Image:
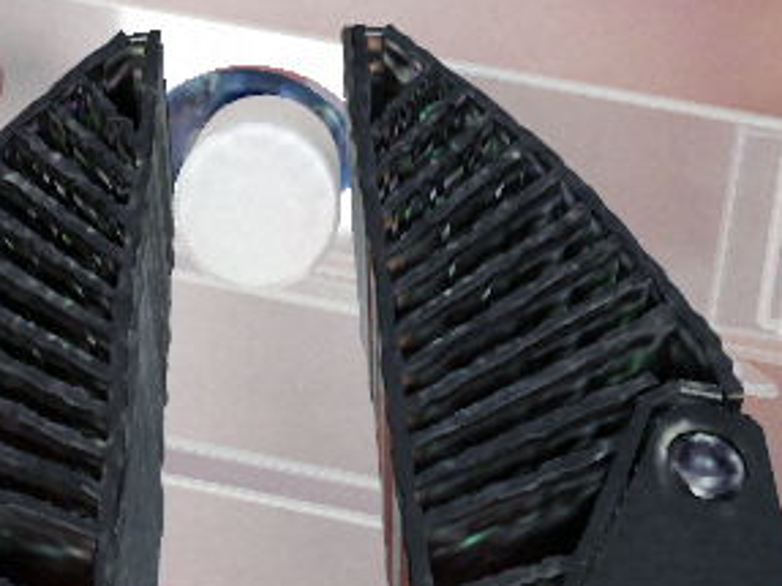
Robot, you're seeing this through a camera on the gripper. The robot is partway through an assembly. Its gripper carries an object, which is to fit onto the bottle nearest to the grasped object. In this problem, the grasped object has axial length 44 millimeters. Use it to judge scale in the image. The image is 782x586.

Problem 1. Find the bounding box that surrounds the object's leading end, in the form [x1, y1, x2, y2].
[191, 94, 339, 244]

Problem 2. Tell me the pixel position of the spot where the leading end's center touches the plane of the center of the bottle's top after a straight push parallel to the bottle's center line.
(265, 168)

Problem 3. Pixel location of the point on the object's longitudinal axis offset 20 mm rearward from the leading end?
(262, 183)

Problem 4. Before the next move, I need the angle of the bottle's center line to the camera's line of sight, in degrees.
6

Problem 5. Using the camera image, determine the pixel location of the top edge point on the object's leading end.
(265, 94)

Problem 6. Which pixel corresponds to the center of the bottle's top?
(233, 167)

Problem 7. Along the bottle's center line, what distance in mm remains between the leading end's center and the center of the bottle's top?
Can't tell exactly when looking along the axis: about 0 to 17 mm. A look from the side would help.

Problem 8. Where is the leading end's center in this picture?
(265, 169)

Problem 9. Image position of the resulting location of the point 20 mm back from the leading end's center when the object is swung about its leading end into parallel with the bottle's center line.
(256, 184)

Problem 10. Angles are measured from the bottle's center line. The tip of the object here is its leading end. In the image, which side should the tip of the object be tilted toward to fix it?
Right

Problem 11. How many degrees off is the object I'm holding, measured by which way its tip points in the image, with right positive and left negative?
-2°

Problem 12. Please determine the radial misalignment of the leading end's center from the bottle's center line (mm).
3.9
